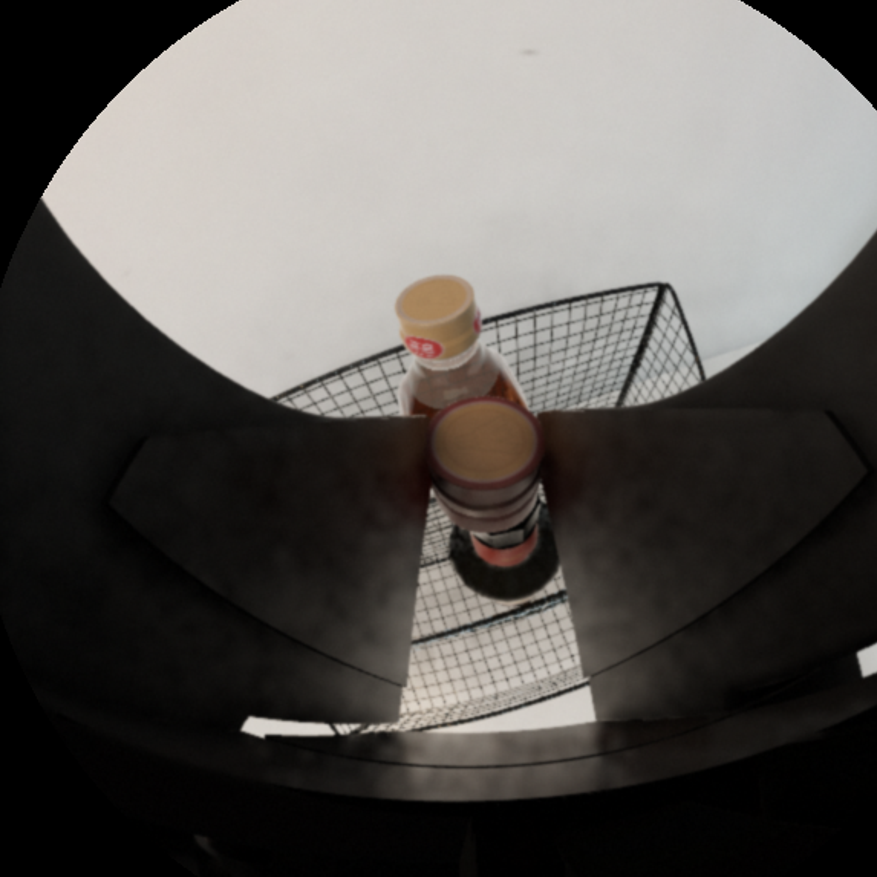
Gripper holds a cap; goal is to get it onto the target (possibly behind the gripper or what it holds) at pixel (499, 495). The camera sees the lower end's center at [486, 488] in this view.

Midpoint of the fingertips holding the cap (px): [480, 426]
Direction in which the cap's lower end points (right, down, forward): [0.02, 0.62, 0.78]
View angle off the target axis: 19°
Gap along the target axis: 5.3 mm
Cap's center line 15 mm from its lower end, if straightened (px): [481, 469]
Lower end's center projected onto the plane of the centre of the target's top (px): [488, 494]
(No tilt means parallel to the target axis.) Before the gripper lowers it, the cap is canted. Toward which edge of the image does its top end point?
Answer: Right
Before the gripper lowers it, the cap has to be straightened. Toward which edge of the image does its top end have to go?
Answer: Left
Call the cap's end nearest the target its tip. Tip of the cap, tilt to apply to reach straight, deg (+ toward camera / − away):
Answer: -11°
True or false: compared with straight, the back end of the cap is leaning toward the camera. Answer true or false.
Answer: false
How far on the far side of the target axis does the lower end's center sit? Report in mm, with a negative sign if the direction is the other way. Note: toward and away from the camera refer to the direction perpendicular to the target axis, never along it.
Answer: 1.0
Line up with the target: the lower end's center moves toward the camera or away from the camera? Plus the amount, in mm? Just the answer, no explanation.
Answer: Toward, 1.0 mm
